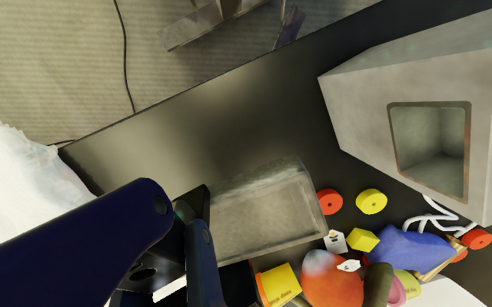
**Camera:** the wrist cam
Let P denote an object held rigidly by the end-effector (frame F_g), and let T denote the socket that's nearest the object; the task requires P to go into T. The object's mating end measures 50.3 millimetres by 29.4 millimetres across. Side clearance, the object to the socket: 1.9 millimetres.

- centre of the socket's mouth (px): (423, 149)
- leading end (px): (312, 191)
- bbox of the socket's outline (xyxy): [388, 102, 464, 202]
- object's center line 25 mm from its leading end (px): (273, 203)
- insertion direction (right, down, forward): [0.88, -0.46, -0.13]
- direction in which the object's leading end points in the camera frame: [0.91, -0.36, -0.22]
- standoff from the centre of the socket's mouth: 0.063 m
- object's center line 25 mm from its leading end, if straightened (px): (275, 208)
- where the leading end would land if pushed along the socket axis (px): (419, 141)

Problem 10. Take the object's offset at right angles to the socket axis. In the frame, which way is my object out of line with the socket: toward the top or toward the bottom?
top

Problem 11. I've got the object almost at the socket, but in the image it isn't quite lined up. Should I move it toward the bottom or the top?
bottom

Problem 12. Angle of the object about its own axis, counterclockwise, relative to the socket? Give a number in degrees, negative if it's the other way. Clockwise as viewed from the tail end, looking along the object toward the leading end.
0.9

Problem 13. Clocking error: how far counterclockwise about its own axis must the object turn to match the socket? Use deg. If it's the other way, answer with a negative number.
-0.9

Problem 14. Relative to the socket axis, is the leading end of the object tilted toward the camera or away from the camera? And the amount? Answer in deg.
toward, 2.6 degrees

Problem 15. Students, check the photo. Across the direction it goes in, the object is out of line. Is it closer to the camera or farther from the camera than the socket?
Closer

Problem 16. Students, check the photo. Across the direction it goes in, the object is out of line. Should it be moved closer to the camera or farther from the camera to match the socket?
Farther

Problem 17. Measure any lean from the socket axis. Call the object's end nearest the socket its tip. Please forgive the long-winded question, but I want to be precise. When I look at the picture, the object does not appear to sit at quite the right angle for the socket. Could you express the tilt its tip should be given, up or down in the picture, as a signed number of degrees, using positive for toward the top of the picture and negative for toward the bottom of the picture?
+7.6°

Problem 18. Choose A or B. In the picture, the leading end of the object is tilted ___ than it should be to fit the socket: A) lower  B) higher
A
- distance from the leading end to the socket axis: 0.005 m
